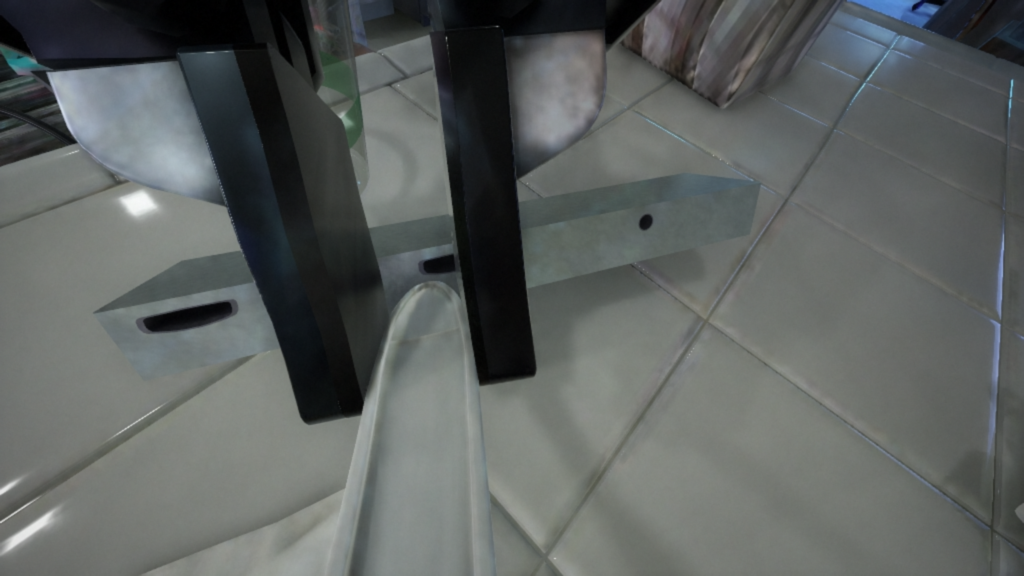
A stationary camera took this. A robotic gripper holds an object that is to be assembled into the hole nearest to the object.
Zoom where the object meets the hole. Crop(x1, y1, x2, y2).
crop(290, 160, 570, 440)
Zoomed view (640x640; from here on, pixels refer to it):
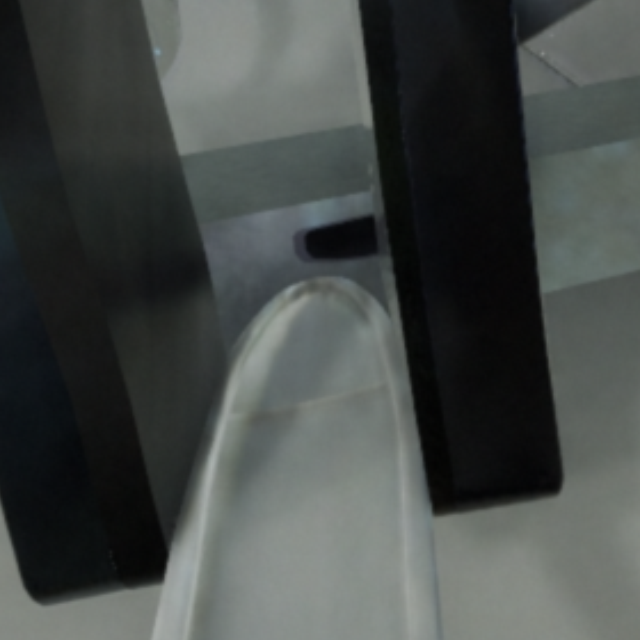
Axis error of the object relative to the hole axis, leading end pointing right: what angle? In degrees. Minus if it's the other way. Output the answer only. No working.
+5
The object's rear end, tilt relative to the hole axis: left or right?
left
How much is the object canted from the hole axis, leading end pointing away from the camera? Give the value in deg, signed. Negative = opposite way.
+5
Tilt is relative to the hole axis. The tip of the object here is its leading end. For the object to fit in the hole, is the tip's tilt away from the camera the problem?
Yes
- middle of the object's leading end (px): (316, 287)
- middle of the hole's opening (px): (377, 234)
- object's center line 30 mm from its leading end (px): (303, 463)
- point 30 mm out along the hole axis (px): (448, 371)
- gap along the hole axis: 8.8 mm
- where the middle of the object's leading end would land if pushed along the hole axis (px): (308, 254)
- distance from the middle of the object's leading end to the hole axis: 7.4 mm
